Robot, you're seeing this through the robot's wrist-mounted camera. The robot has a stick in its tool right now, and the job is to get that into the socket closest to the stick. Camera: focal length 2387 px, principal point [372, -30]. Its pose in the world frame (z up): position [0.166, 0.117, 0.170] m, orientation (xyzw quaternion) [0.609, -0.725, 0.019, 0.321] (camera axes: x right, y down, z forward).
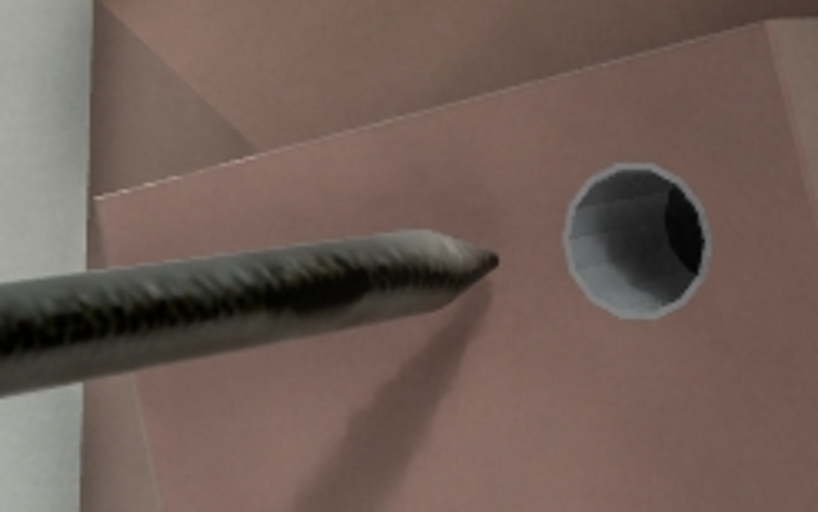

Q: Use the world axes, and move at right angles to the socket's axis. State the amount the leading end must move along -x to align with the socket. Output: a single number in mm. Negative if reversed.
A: -2.5
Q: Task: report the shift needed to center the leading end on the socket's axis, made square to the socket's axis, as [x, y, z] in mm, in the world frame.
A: [2.5, -4.9, 5.9]
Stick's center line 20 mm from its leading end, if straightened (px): [316, 298]
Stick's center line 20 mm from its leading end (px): [314, 289]
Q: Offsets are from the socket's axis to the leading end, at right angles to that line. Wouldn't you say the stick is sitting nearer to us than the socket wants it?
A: No
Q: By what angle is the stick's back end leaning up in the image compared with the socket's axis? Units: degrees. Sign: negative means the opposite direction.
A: 1
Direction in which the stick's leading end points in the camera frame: [0.48, 0.03, 0.88]
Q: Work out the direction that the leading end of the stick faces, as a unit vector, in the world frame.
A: [-0.44, -0.78, -0.45]
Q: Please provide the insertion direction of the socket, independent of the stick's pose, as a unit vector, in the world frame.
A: [-0.42, -0.78, -0.46]
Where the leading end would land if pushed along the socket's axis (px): [507, 256]
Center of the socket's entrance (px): [636, 240]
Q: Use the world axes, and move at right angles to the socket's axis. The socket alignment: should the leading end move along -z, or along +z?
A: +z
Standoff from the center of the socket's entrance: 2.0 mm
